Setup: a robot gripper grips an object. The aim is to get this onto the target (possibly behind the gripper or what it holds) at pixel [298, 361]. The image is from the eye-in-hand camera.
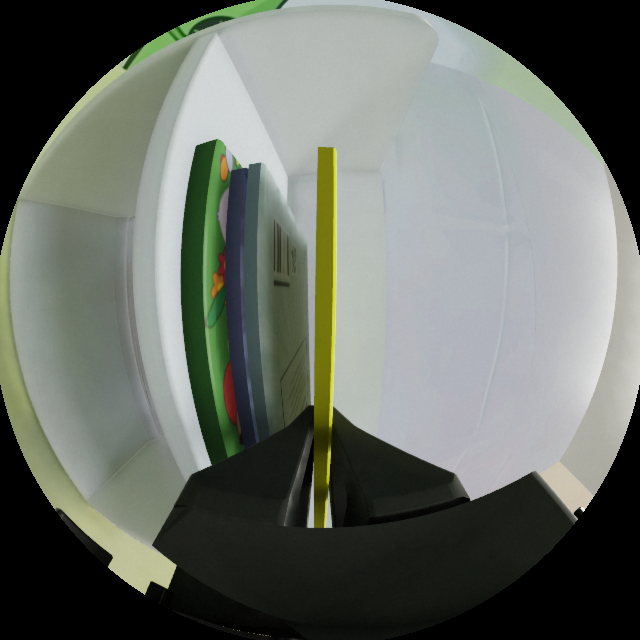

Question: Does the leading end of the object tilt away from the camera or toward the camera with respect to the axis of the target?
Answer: toward
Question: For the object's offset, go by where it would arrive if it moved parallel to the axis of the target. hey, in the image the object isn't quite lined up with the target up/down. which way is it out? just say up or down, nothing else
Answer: down
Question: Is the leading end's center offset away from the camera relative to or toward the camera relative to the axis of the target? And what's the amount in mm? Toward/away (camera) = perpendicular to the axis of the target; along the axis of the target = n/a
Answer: Can't tell exactly from this view: probably between 6.0 mm toward and 12.0 mm away. A closer look or another angle would help.
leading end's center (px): (316, 389)
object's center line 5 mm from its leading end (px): (323, 389)
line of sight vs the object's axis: 89.6°
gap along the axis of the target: 11.3 mm
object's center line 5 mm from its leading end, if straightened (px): (323, 389)
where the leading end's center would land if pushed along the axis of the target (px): (299, 388)
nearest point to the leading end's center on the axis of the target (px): (315, 361)
